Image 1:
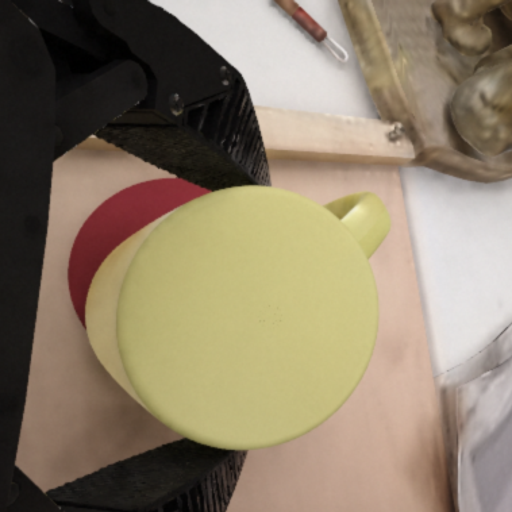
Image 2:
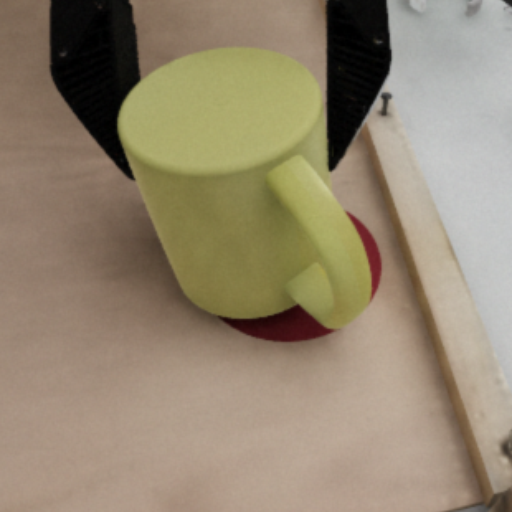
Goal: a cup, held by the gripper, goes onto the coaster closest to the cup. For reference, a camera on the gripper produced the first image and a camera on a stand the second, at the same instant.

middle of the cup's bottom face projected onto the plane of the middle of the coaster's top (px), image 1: [186, 311]
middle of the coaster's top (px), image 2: [291, 261]
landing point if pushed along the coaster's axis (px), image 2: [257, 261]

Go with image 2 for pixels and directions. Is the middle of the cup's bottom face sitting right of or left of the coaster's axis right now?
left
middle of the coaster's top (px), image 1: [189, 274]
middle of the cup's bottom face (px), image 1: [190, 309]
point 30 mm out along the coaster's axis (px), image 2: [291, 222]
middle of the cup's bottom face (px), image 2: [257, 251]
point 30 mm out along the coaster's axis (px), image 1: [207, 264]
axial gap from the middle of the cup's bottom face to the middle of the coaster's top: 7 mm

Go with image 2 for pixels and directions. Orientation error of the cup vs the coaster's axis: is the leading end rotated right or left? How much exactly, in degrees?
right, 7°

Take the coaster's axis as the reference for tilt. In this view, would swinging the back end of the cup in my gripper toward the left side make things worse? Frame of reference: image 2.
Yes
